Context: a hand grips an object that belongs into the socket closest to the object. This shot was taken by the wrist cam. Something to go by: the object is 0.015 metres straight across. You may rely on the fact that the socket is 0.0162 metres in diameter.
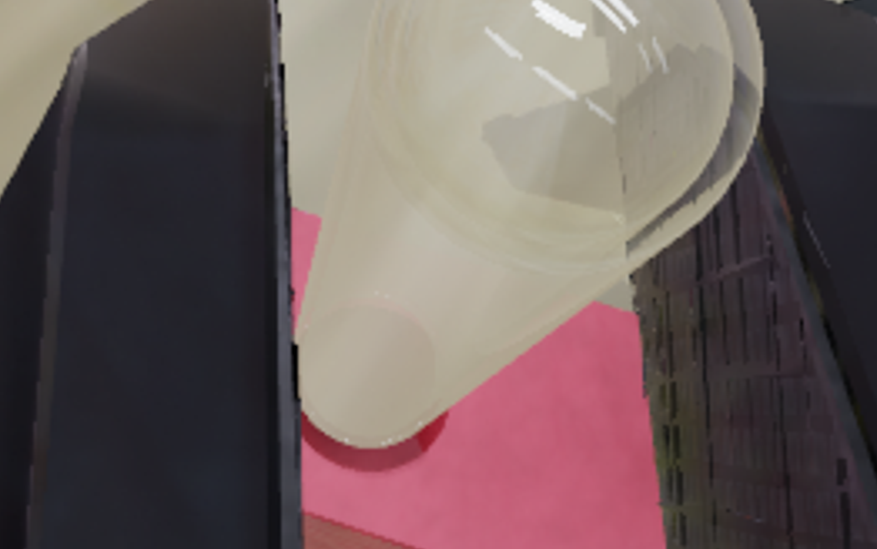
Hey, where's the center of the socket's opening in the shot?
(367, 387)
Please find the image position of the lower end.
(367, 366)
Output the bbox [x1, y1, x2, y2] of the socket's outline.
[284, 305, 450, 471]
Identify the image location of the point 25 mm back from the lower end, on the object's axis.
(381, 345)
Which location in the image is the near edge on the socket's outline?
(349, 469)
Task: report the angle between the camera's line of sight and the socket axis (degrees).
17.4
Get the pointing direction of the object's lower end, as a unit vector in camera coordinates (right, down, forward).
[0.04, 0.33, 0.94]
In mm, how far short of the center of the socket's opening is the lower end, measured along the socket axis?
4.4 mm
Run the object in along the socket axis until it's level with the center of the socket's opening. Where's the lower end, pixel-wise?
(364, 380)
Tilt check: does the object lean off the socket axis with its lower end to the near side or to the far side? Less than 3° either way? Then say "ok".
Far side
